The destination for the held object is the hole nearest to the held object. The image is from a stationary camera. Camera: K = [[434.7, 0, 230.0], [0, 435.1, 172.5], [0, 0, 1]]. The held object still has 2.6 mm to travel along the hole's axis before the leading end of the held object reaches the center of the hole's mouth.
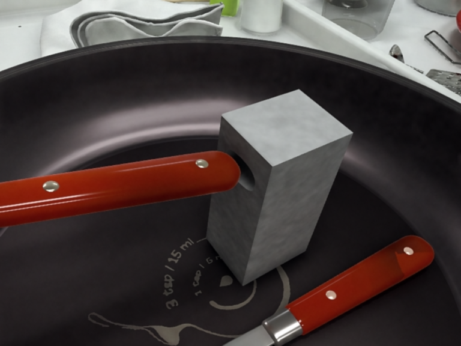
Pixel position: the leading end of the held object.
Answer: (236, 167)
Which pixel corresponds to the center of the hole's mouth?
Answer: (239, 169)
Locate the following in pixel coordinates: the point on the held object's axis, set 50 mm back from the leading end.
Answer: (105, 190)
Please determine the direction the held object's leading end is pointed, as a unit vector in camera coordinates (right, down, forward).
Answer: [0.86, -0.16, 0.49]
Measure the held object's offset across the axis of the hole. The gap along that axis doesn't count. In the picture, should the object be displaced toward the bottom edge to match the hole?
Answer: Yes
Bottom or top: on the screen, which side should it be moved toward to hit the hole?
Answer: bottom
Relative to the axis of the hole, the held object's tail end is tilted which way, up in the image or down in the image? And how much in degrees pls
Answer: up, 10°
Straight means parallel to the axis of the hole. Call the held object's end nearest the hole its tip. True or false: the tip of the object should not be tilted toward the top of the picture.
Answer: False
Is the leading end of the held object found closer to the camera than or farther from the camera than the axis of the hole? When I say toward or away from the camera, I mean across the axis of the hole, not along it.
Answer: closer
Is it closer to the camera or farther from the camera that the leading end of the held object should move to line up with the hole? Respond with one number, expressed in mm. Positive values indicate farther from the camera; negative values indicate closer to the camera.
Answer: 3.6
